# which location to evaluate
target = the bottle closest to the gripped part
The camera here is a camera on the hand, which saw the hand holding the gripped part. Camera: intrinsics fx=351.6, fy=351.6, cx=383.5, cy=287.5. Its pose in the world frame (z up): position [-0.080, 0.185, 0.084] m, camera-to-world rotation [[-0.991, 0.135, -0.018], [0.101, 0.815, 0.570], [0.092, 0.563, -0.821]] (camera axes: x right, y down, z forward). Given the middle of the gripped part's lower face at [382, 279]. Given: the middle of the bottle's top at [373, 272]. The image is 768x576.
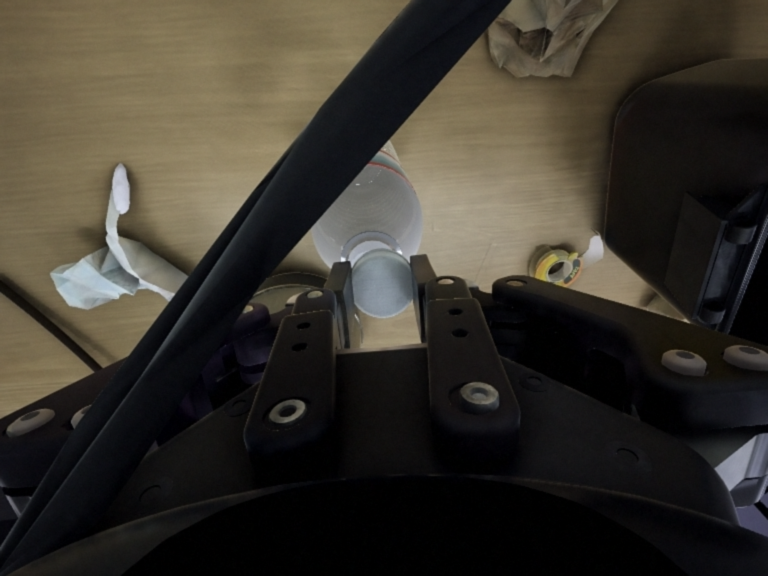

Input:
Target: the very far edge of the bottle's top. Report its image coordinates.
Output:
[376, 292]
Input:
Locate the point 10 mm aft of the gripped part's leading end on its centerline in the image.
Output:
[382, 287]
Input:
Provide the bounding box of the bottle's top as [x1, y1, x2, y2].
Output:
[348, 250, 397, 292]
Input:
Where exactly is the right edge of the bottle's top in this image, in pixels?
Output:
[398, 268]
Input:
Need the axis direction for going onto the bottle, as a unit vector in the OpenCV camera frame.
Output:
[-0.09, -0.56, 0.82]
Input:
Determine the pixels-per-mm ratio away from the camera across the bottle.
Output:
1.9
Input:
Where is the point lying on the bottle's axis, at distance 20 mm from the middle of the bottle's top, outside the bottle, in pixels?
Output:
[376, 298]
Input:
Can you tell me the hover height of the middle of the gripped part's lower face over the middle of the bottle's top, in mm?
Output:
5.3 mm
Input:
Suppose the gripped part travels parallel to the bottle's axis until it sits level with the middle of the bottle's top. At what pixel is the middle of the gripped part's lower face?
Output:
[381, 273]
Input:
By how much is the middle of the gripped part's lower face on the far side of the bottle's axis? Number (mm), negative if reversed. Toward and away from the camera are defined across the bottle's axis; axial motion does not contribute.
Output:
1.2
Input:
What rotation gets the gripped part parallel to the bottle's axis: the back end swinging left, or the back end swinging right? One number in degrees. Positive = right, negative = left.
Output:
2.5
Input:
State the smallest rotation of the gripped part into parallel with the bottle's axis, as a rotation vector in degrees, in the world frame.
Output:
[-15, -3, 0]
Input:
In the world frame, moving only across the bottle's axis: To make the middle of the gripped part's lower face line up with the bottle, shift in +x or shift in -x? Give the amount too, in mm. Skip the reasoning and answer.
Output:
+x, 3.4 mm
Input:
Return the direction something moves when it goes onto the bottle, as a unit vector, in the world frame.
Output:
[0.00, 0.00, -1.00]
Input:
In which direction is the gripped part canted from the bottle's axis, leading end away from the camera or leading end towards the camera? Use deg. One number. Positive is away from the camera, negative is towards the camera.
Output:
15.1
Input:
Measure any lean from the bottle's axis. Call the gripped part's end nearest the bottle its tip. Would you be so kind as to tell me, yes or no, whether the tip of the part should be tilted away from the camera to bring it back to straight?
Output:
No
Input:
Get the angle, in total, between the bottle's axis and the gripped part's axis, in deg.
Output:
15.3°
